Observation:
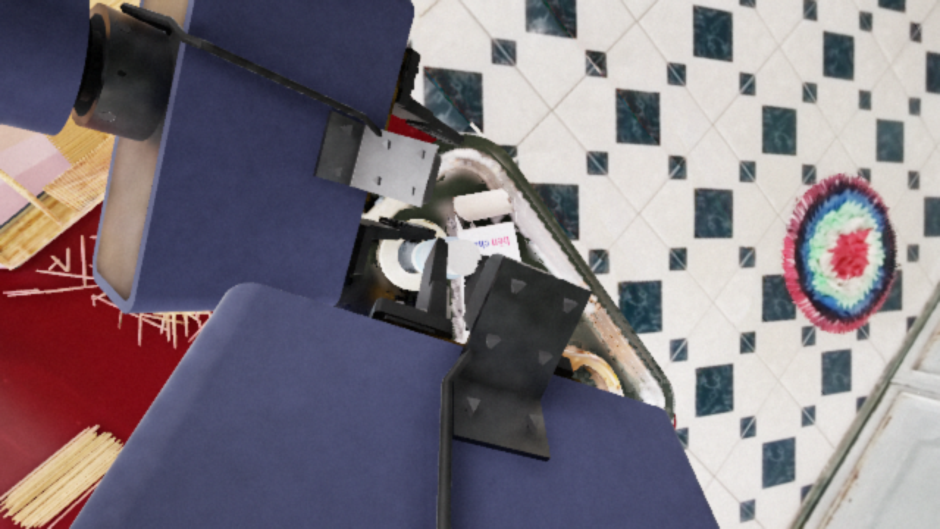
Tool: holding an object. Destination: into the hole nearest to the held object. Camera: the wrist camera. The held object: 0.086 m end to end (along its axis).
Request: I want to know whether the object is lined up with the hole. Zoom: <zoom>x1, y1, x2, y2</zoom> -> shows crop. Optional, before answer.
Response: <zoom>350, 170, 500, 320</zoom>
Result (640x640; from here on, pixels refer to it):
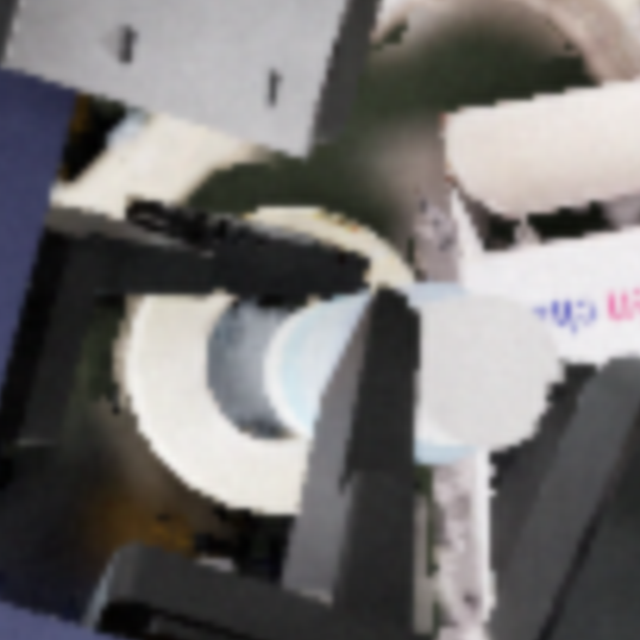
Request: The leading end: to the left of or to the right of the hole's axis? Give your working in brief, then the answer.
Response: Leading end at [332, 373], hole at [289, 359]
Gap along the axis ≈ 11.6 mm
Pushed straight in, it lands at [318, 372]
Its miss has a component of 28.6 px right
Scale that way ≈ 6.22 px/mm
Offset = 28.6 / 6.22 = 4.6 mm
So: right
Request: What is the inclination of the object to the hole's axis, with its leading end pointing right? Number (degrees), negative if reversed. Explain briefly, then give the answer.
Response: Leading end at [332, 373]
50 mm back along its center line: [409, 372]
If it were straight, that would be at [409, 375]
The difference has a component of 0.3 px right
At about 7.68 px/mm, that's 0.3 / 7.68 = 0.0 mm
Its tail end leans asin(0.0 / 50) = 0° that way
So: 0
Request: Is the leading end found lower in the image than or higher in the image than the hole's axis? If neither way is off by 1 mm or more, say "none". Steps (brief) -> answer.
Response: Leading end at [332, 373], hole at [289, 359]
Gap along the axis ≈ 11.6 mm
Pushed straight in, it lands at [318, 372]
Its miss has a component of 13.3 px toward the bottom of the picture
Scale that way ≈ 6.27 px/mm
Offset = 13.3 / 6.27 = 2.1 mm
So: lower
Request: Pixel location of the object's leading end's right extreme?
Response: [400, 373]
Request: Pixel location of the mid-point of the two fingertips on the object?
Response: [463, 381]
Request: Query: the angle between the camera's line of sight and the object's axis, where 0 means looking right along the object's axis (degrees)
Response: 11°
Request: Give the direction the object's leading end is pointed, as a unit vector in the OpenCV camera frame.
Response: [-0.29, -0.01, 0.96]
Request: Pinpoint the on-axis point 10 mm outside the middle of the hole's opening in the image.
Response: [300, 359]
